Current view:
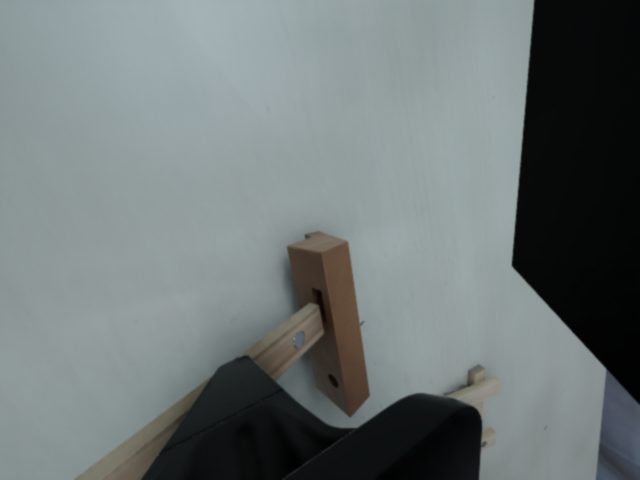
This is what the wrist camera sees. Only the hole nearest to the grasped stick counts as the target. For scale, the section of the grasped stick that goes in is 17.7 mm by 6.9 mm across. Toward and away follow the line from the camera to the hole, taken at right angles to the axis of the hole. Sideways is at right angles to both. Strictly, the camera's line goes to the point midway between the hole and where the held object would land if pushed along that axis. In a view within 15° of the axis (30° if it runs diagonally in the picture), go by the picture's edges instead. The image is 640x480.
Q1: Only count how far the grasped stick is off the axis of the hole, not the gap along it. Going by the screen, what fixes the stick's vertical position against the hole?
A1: Bring it higher
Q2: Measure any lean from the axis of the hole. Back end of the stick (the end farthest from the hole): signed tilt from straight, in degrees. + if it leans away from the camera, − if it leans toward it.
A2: -9°
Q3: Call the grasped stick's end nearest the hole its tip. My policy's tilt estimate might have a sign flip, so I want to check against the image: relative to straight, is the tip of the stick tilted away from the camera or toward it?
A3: The tip is tilted away from the camera.
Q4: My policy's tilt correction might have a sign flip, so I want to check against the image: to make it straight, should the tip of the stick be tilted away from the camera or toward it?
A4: The tip should be tilted toward the camera.
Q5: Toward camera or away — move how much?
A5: 6 mm toward the camera.
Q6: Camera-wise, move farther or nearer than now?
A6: Nearer
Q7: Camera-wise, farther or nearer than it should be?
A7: Farther
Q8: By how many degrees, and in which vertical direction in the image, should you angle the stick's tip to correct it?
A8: 6° down
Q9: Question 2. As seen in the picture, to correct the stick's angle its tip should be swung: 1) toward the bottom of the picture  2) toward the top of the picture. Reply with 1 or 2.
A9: 1
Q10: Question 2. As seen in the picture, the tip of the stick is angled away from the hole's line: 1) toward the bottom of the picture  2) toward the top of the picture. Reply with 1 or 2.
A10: 2
